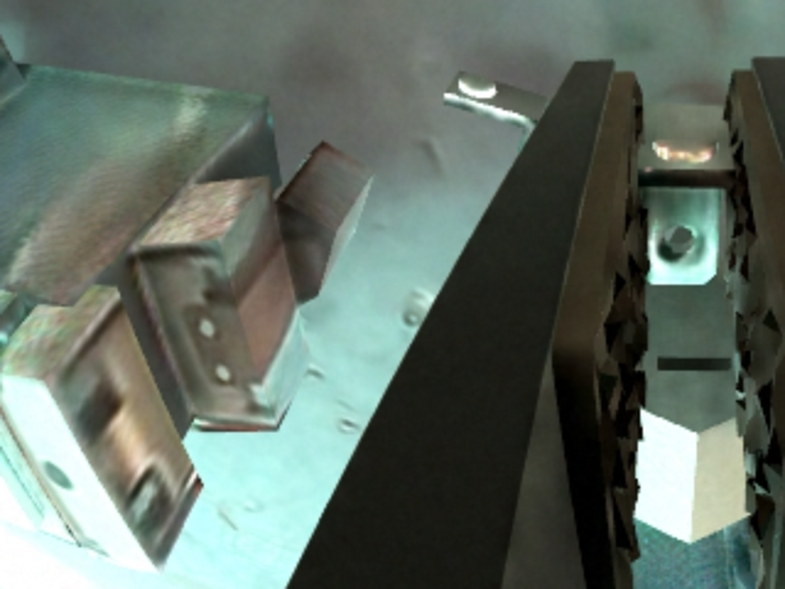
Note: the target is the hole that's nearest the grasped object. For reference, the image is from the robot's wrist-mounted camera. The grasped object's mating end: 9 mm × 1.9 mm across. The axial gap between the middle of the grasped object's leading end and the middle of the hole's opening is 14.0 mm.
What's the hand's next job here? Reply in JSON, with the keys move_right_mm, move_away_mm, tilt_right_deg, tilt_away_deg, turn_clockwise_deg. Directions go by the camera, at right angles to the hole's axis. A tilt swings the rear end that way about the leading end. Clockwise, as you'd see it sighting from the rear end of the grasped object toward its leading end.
{"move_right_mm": 2.7, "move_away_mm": 0.4, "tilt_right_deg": 0, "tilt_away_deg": -1, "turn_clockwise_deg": 1}
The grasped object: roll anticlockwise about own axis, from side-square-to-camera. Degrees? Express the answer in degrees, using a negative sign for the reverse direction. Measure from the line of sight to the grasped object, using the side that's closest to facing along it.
+2
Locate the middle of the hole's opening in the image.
[694, 364]
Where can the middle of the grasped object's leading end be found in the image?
[677, 279]
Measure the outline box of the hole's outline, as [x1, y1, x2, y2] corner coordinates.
[657, 356, 732, 371]
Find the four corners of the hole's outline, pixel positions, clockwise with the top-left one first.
[657, 356], [731, 358], [732, 371], [657, 370]
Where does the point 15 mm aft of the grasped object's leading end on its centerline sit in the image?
[680, 167]
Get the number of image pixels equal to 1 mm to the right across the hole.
7.7
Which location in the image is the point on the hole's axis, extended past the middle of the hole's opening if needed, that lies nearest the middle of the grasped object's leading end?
[699, 278]
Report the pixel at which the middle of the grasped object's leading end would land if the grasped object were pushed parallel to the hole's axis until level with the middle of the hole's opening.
[673, 365]
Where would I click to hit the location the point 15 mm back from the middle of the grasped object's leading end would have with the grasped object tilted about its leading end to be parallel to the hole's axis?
[681, 168]
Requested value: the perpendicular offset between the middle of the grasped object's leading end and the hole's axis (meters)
0.0027
